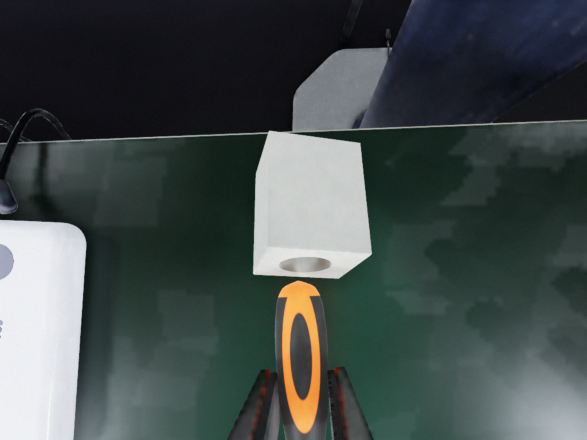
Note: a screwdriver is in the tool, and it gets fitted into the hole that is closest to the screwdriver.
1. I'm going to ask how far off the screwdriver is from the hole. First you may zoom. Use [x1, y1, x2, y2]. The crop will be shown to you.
[130, 170, 400, 440]
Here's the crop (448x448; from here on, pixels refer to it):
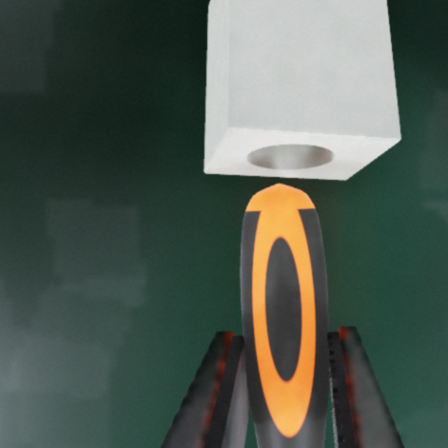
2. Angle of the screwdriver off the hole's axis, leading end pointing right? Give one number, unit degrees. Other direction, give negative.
-1.2
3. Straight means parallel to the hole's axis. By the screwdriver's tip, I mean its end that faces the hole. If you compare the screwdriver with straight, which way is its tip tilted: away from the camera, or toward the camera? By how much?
Toward the camera, 12.1 degrees
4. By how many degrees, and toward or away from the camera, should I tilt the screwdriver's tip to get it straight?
12.1 degrees, away from the camera.
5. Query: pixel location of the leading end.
(279, 183)
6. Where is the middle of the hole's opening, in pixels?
(290, 157)
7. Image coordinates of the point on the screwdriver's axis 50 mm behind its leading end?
(288, 385)
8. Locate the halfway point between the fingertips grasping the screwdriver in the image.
(287, 375)
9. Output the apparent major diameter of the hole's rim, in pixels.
88 px
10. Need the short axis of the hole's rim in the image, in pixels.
25 px
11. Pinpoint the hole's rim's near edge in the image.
(290, 144)
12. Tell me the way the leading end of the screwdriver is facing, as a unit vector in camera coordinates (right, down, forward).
[-0.04, -0.98, 0.20]
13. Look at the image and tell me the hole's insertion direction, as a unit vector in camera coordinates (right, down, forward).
[-0.02, -0.92, 0.40]
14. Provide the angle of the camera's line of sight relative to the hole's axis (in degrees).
73.4 degrees
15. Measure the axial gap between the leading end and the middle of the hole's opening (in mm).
6 mm
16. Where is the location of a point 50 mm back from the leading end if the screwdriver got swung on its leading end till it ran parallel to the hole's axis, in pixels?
(283, 392)
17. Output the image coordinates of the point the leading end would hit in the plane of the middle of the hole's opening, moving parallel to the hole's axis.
(278, 160)
